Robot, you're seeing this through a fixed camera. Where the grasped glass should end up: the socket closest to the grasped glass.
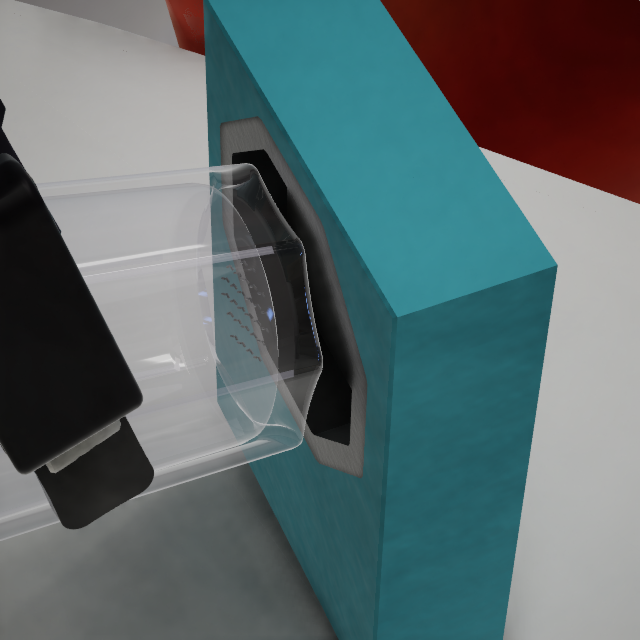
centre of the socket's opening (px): x=289, y=297
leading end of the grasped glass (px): x=255, y=305
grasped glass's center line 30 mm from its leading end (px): x=135, y=329
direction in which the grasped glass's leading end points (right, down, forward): [0.89, -0.18, 0.42]
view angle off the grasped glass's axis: 67°
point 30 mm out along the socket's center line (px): x=168, y=335
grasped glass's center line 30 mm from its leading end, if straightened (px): x=133, y=344
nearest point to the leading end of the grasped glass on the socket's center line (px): x=258, y=307
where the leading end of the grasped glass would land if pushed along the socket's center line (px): x=287, y=295
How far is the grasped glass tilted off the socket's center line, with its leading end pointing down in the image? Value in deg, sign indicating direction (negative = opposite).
6
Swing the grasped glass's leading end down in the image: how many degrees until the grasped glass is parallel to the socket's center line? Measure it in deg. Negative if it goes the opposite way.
-6
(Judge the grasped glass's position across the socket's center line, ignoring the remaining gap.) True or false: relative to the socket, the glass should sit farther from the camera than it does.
False
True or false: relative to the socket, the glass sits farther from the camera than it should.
True
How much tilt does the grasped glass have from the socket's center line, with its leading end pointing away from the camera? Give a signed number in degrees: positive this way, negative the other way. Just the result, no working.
9
